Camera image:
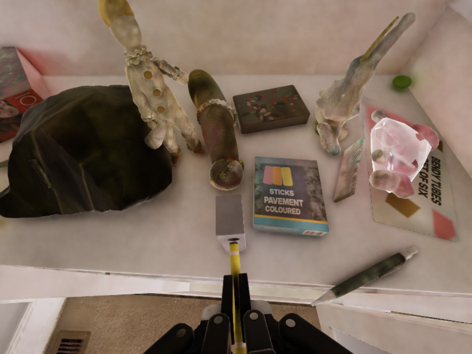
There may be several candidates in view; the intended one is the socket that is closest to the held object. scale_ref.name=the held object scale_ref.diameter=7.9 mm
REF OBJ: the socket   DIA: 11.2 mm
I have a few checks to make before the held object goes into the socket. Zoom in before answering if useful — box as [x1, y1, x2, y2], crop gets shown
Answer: [180, 210, 280, 310]
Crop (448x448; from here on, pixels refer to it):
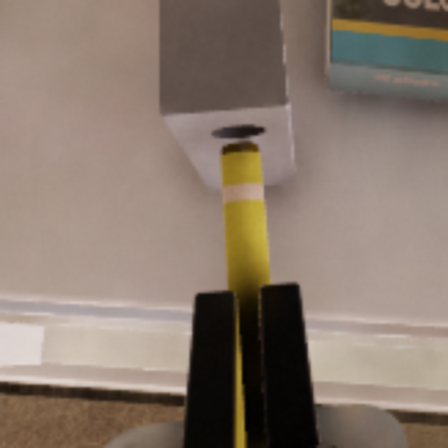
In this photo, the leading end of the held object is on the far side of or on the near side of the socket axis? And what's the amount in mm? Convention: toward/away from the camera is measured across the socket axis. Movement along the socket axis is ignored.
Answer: Hard to tell from this view: probably between 11.0 mm to the near side and 1.0 mm to the near side. I'd look again from closer, or from another side.
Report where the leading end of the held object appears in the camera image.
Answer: [239, 145]
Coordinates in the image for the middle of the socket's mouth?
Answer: [238, 132]
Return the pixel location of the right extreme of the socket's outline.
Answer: [266, 130]
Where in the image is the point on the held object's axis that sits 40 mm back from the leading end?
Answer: [256, 388]
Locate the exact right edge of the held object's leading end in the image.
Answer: [258, 144]
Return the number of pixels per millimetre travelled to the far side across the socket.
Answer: 1.2
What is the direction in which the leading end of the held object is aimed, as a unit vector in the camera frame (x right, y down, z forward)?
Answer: [-0.08, -0.85, 0.52]
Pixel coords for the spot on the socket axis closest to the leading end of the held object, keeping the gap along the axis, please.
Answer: [239, 147]
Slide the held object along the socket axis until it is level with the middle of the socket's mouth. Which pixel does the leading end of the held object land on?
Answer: [239, 129]
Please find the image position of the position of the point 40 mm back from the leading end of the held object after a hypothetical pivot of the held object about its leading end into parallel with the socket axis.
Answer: [252, 389]
